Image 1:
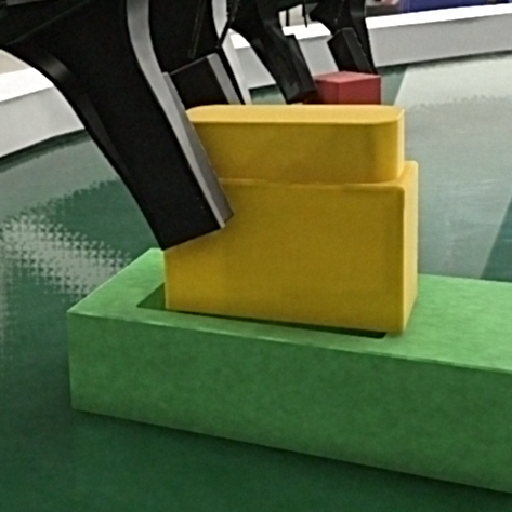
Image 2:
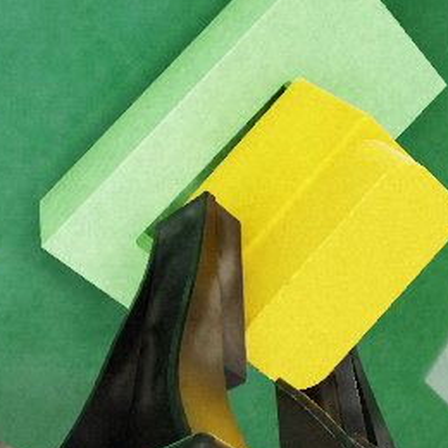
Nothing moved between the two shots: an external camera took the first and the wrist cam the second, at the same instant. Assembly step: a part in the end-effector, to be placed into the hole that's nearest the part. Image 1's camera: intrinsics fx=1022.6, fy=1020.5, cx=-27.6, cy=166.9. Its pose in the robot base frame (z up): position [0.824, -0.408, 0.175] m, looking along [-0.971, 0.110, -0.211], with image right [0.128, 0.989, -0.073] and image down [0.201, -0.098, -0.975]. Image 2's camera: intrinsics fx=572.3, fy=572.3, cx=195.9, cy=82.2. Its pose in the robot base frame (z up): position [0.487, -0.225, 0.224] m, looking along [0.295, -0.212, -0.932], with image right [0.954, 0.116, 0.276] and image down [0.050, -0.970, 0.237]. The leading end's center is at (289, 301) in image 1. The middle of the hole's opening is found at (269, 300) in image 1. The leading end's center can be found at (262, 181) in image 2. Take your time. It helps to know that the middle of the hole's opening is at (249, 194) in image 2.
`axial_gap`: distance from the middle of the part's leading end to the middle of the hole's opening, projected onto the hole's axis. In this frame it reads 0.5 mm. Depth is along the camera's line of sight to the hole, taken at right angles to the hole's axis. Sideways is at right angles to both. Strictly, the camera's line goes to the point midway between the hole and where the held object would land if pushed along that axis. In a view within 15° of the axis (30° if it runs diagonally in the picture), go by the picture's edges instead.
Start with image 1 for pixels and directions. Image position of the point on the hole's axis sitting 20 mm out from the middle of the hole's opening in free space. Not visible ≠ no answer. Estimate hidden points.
(268, 234)

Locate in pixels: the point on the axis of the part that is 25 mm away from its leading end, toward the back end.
(288, 217)

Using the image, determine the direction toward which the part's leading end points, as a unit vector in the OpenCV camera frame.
[0.08, 0.97, 0.21]

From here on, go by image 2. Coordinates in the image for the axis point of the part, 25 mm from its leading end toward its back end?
(297, 219)

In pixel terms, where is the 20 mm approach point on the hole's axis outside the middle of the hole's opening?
(274, 224)

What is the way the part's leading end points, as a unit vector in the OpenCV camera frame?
[-0.27, -0.25, 0.93]

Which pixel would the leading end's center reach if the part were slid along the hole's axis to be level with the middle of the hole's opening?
(262, 181)

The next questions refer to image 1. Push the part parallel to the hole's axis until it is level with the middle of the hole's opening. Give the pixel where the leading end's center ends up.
(289, 303)

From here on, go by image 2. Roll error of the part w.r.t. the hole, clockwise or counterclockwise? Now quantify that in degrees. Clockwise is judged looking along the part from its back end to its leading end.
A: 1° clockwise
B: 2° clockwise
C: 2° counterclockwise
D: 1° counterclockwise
C

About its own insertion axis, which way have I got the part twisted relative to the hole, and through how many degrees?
Counterclockwise, through 2 degrees.

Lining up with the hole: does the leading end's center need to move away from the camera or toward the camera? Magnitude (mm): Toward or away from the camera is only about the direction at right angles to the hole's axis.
Away, 0.3 mm

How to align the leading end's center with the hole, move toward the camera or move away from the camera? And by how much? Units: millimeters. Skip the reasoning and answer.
Away, 0.3 mm

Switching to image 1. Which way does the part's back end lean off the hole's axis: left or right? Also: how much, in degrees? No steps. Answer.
Left, 1°

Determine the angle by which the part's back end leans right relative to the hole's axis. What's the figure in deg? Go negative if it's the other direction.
-1
